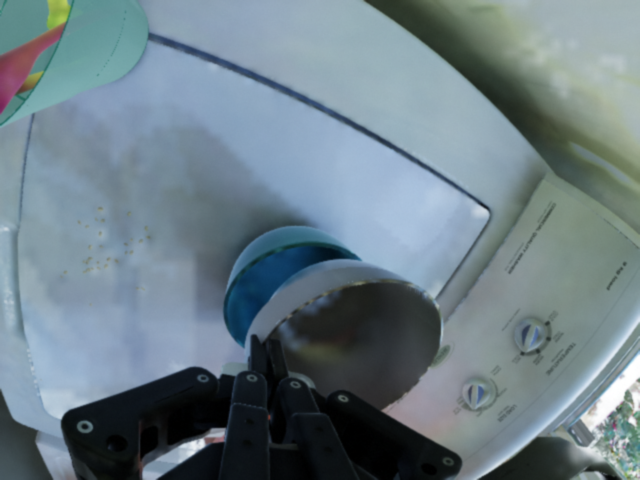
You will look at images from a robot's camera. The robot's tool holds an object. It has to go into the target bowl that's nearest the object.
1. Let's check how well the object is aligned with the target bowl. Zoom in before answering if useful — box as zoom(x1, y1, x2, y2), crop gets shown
zoom(70, 100, 420, 450)
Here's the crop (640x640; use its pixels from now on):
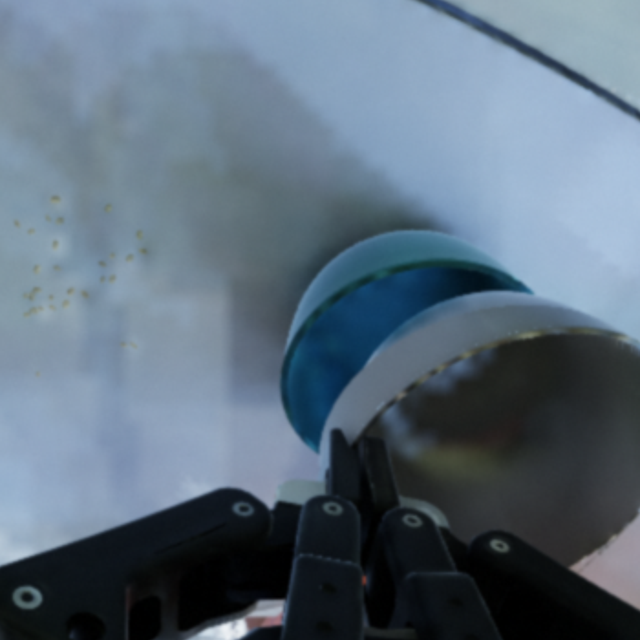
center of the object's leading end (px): (465, 379)
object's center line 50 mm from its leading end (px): (510, 467)
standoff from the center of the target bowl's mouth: 15.0 mm
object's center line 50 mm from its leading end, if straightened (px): (505, 478)
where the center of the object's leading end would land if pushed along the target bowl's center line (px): (455, 355)
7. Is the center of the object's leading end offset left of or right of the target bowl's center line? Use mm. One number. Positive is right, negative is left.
16.0
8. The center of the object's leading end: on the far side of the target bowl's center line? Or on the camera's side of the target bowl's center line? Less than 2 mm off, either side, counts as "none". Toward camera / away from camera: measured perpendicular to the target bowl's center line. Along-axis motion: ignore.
camera's side
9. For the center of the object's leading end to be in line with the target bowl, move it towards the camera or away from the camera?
away
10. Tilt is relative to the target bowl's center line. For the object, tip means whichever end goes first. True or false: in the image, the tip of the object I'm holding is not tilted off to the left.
False
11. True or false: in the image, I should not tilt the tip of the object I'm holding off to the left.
True
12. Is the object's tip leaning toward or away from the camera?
It's leaning away from the camera.
